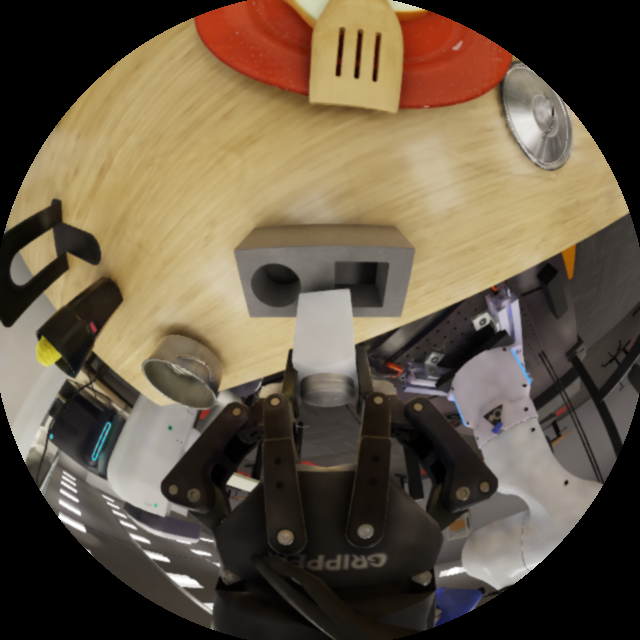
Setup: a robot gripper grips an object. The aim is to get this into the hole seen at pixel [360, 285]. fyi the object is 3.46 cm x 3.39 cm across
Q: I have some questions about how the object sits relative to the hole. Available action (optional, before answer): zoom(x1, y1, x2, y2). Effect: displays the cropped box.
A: zoom(190, 220, 430, 460)
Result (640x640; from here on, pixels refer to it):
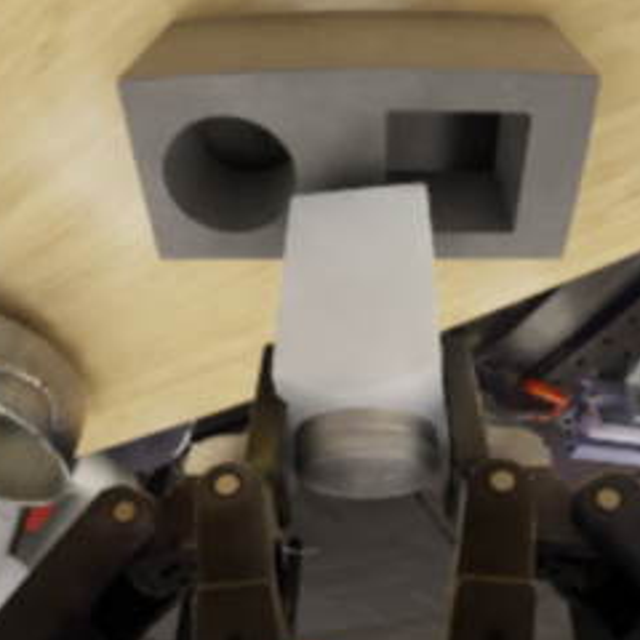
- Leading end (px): (367, 234)
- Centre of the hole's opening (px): (455, 175)
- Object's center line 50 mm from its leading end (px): (366, 406)
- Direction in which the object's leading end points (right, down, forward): [0.02, -0.78, 0.63]
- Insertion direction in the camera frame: [0.03, -0.64, 0.77]
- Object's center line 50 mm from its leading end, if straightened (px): (366, 380)
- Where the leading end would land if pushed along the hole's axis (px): (367, 214)

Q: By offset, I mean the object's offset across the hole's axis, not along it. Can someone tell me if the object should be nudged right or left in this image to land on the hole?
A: It should be nudged right.

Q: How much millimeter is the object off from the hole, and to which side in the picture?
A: 25.0 mm to the left

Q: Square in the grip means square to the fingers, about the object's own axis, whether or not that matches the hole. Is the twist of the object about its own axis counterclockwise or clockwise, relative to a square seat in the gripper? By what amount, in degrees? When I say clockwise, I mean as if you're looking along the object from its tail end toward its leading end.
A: Counterclockwise, 7°

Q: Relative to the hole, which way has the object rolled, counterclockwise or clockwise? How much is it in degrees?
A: Counterclockwise, 8°

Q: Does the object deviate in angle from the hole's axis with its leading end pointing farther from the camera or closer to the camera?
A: Closer

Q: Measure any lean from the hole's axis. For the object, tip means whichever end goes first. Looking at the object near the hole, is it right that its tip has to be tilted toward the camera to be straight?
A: No

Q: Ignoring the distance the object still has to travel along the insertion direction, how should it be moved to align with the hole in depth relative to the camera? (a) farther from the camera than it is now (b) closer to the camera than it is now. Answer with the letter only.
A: b

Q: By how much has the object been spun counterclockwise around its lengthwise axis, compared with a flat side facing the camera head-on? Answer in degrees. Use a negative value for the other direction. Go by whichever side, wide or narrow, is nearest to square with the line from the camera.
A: 8
